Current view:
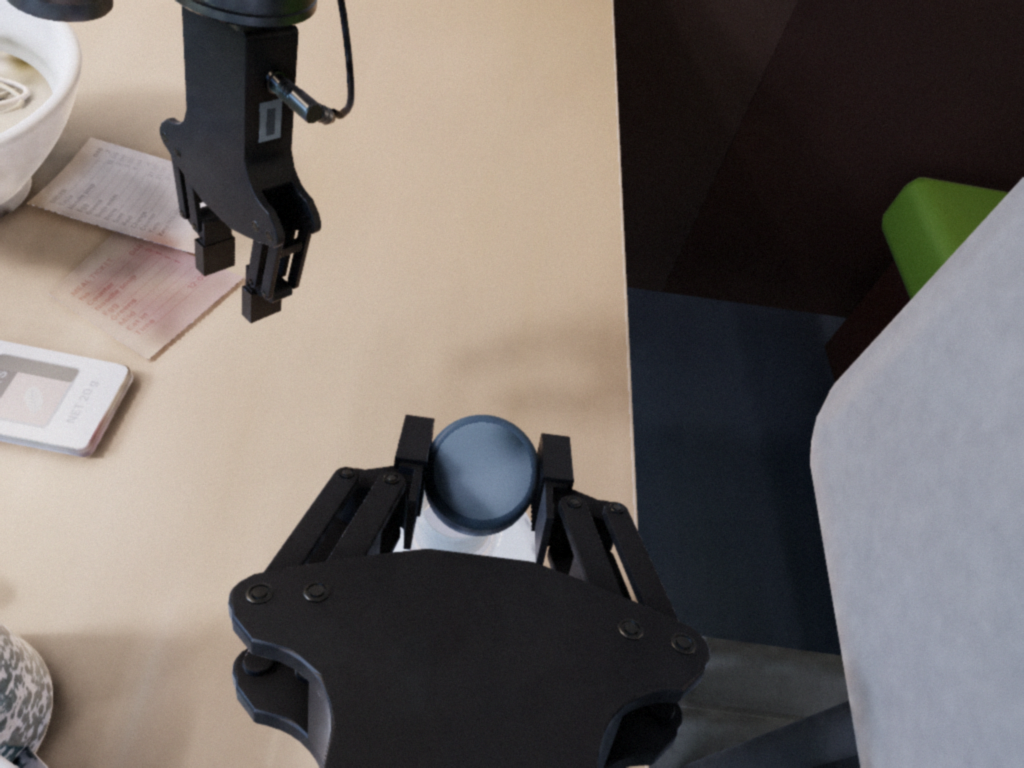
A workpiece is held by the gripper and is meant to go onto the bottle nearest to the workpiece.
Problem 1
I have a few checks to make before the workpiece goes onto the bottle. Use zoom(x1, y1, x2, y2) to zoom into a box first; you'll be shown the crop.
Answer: zoom(400, 380, 650, 630)
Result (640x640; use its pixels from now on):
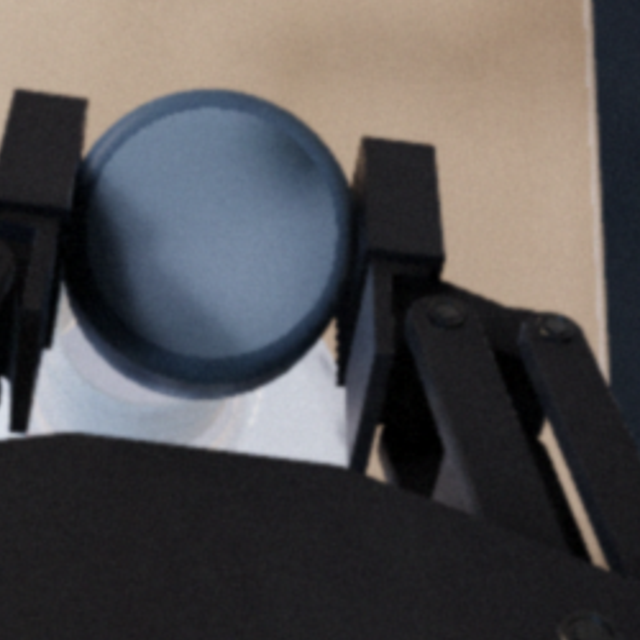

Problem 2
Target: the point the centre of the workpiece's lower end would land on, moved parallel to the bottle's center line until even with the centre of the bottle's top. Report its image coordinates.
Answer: (174, 371)

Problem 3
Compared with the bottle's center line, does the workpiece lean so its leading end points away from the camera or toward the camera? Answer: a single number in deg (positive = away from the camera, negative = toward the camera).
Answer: 19

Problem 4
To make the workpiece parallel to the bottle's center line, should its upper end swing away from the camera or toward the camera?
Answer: Away

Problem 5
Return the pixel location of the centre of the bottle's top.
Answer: (149, 318)

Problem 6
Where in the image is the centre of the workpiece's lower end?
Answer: (203, 257)

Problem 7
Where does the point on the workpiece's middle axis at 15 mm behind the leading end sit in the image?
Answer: (210, 235)

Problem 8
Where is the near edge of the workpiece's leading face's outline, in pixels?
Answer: (170, 397)

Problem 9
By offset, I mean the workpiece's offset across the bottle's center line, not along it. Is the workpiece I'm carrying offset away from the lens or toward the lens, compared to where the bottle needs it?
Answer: It's offset toward the lens.

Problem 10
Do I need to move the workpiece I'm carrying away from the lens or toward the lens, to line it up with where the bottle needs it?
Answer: I need to move it away from the lens.

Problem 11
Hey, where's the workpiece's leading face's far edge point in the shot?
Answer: (234, 123)

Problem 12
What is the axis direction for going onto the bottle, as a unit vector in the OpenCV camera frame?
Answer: [-0.15, 0.56, 0.81]

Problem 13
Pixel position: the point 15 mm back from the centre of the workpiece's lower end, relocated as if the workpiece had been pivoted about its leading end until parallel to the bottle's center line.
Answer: (220, 191)

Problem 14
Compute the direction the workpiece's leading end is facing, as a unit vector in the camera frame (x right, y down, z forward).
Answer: [-0.09, 0.28, 0.96]
